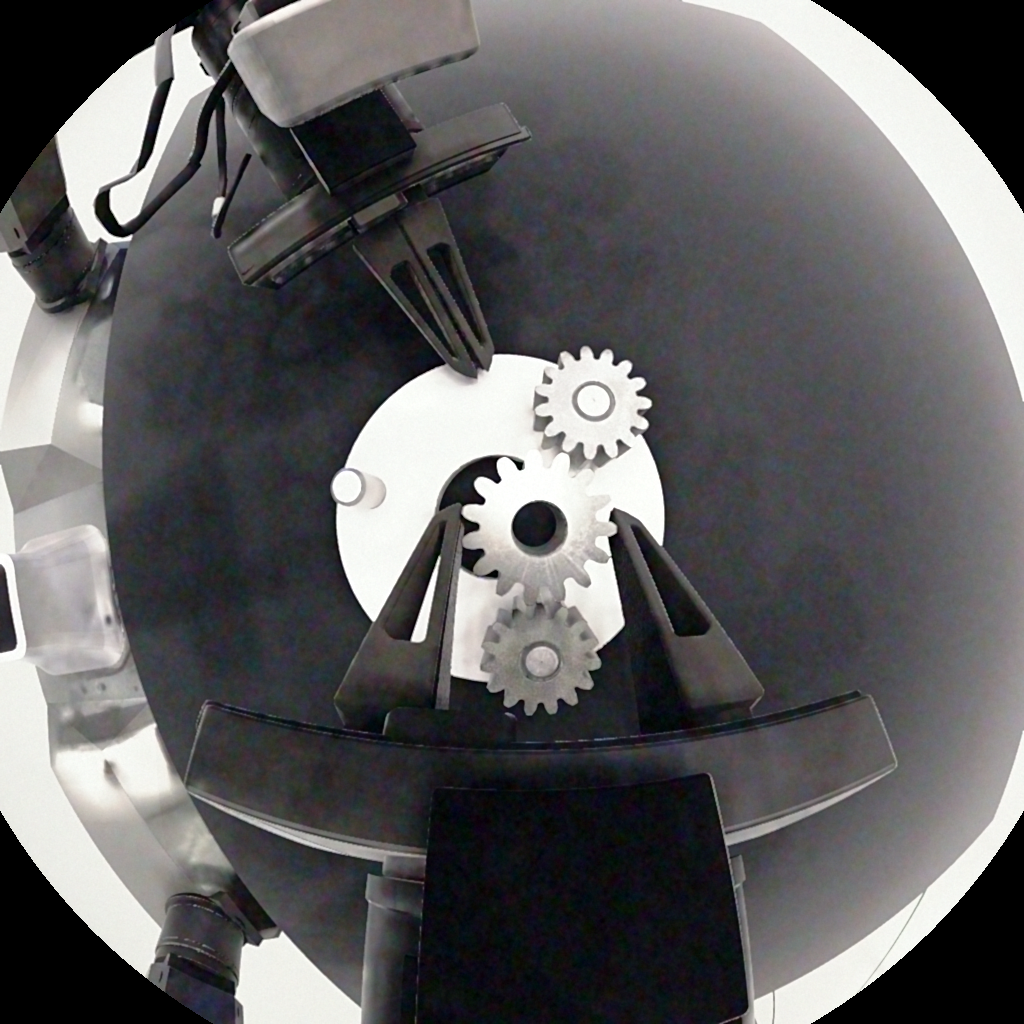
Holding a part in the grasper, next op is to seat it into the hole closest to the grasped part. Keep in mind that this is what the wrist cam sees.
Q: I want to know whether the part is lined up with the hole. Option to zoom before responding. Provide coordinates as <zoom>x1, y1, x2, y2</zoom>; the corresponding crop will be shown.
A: <zoom>300, 370, 640, 710</zoom>
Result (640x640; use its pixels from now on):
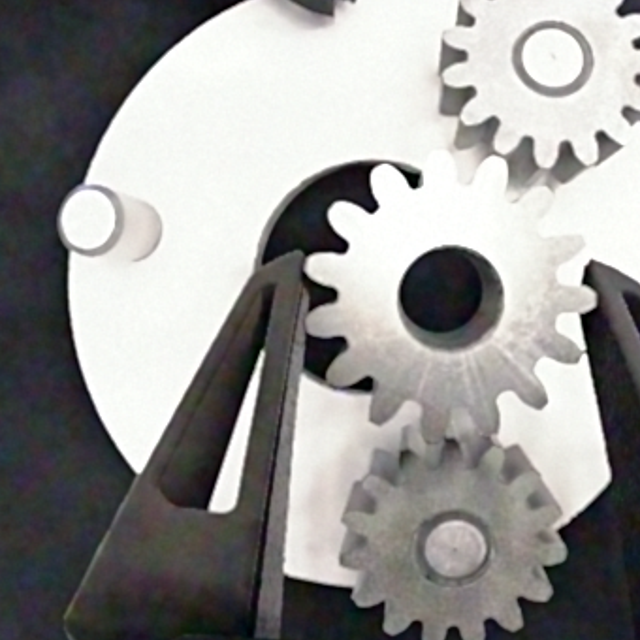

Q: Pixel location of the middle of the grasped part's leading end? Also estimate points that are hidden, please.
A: (439, 290)

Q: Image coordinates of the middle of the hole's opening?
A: (369, 276)

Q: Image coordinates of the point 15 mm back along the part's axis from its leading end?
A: (445, 294)

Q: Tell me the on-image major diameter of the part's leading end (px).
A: 239

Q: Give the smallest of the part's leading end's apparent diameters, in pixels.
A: 236

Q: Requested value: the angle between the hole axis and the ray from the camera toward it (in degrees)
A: 4

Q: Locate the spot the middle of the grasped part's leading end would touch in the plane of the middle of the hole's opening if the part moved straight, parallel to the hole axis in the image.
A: (436, 291)

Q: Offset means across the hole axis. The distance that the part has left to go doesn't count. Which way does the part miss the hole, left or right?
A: right

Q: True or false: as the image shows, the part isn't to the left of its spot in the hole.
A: True

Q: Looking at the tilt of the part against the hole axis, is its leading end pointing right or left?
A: Left

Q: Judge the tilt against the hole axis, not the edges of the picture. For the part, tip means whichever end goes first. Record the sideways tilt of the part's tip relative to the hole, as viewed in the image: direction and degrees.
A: Left, 2°

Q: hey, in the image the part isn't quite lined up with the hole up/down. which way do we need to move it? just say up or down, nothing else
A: up

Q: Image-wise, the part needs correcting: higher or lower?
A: Higher

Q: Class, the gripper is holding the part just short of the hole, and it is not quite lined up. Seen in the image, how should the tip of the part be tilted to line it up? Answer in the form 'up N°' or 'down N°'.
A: down 3°

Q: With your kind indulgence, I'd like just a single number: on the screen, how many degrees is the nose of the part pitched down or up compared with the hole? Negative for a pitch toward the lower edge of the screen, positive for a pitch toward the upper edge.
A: +3°

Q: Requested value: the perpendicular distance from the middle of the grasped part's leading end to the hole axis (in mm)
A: 14
